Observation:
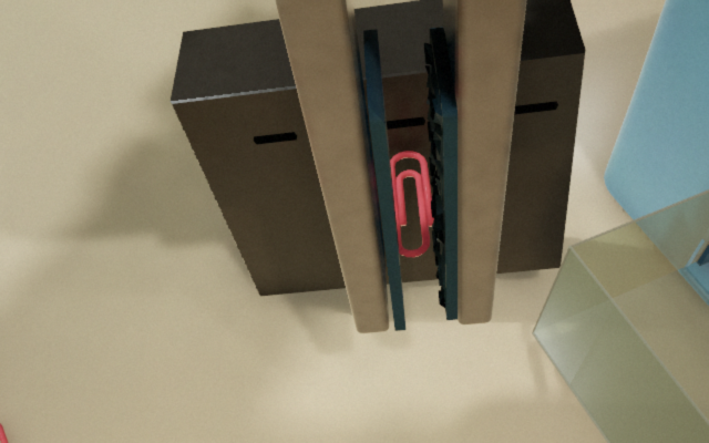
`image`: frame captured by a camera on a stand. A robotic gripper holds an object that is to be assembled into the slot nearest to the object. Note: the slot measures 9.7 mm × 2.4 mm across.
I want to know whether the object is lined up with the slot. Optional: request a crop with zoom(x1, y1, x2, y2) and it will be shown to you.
zoom(290, 80, 490, 280)
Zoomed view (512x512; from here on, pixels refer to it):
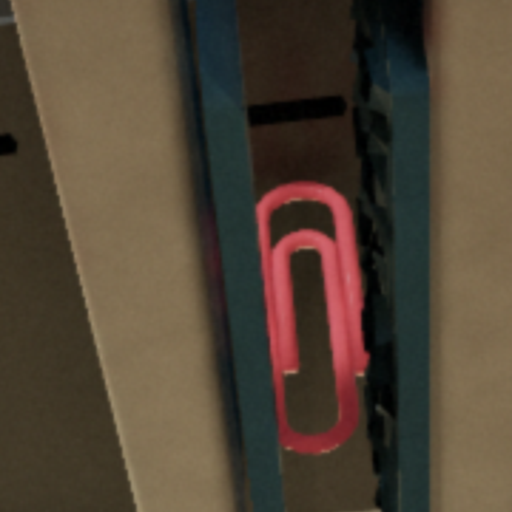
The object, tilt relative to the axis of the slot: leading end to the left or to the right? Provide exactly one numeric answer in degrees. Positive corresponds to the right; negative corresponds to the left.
-1
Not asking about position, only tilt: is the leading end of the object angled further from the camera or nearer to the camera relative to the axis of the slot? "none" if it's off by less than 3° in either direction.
further
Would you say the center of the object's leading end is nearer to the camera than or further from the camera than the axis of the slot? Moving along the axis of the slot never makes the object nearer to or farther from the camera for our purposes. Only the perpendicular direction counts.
further
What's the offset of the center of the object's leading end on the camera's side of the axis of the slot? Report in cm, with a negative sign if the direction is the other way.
-0.81
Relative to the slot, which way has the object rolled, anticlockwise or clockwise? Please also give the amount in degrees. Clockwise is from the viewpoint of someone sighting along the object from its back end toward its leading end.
clockwise, 1°
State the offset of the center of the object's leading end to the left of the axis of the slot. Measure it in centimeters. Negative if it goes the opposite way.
-0.02
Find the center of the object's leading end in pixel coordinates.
(297, 184)
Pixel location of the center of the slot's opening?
(288, 111)
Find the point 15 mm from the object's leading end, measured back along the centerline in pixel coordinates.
(310, 311)
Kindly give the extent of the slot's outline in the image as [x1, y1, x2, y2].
[230, 95, 347, 127]
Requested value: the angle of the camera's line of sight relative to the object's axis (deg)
43°
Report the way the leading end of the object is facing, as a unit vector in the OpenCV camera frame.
[-0.03, -0.74, 0.67]
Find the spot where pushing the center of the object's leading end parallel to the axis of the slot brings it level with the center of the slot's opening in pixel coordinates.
(296, 178)
